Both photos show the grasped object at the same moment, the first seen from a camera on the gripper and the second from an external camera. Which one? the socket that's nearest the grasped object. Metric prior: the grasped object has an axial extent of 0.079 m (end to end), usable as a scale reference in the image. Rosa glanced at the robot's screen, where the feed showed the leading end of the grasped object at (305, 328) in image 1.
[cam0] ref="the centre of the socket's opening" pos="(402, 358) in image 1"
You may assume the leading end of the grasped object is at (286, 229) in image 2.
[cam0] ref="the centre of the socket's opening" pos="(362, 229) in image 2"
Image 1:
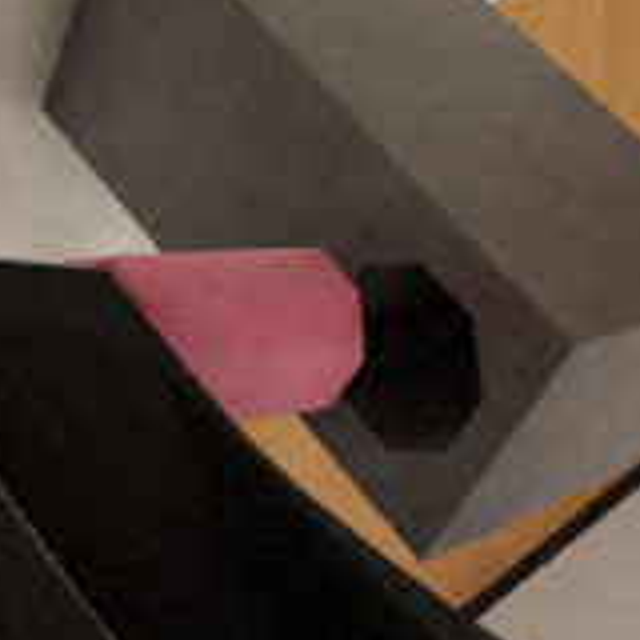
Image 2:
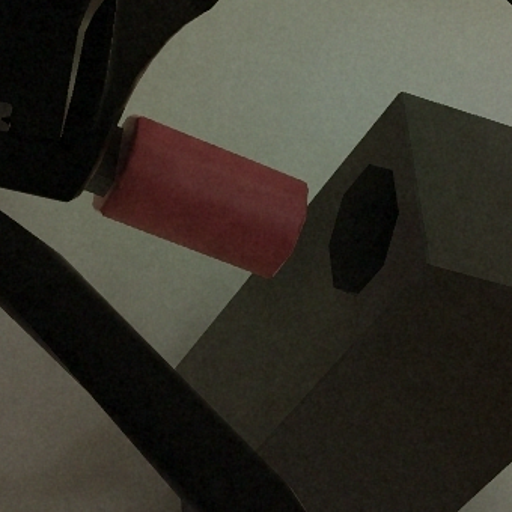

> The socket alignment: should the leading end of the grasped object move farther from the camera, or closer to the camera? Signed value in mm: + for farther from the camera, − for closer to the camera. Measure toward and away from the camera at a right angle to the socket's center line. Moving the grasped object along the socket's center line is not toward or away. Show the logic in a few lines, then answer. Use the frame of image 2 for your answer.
Image 2: leading end at (286, 229), socket at (362, 229)
Image 1: leading end at (305, 328), socket at (402, 358)
Let g be the gap along the axis, d the offset away from image 2's camera, and s the offset downward in image 2
s ≈ 3.8 mm
In image 2 it looks 13.6 mm out along the axis: 0.89 g + 0.45 d = 13.6
In image 1 it looks -7.0 mm across the axis (down is positive): -0.98 d - 0.19 s = -7.0
Solving: g = 12.0 mm, d = 6.4 mm
=> -6.4
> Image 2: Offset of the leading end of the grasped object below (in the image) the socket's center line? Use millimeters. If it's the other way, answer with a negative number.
3.8
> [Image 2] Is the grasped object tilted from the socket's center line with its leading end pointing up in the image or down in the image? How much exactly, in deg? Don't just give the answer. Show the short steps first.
Leading end at (286, 229)
30 mm back along its center line: (137, 172)
If it were straight, that would be at (137, 189)
The difference has a component of 16.7 px up in the image
At about 5.6 px/mm, that's 16.7 / 5.6 = 3.0 mm
Its tail end leans asin(3.0 / 30) = 6° that way, so its leading end points down in the image
=> Down, 6 deg
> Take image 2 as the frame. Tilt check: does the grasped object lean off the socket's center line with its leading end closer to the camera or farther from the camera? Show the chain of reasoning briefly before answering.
Leading end at (286, 229)
30 mm back along its center line: (137, 172)
If it were straight, that would be at (137, 189)
The difference has a component of 6.4 px farther from the camera
At about 1.88 px/mm, that's 6.4 / 1.88 = 3.4 mm
Its tail end leans asin(3.4 / 30) = 7° that way, so its leading end points closer to the camera
=> Closer
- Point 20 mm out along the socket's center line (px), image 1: (289, 393)
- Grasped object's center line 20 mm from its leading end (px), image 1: (188, 340)
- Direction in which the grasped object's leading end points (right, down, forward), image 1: [0.66, -0.11, 0.74]
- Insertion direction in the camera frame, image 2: [0.86, 0.26, 0.44]
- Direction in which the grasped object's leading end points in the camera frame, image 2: [0.87, 0.36, 0.33]
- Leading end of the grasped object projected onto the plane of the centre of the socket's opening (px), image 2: (342, 245)
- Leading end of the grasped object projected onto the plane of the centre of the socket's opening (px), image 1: (372, 310)
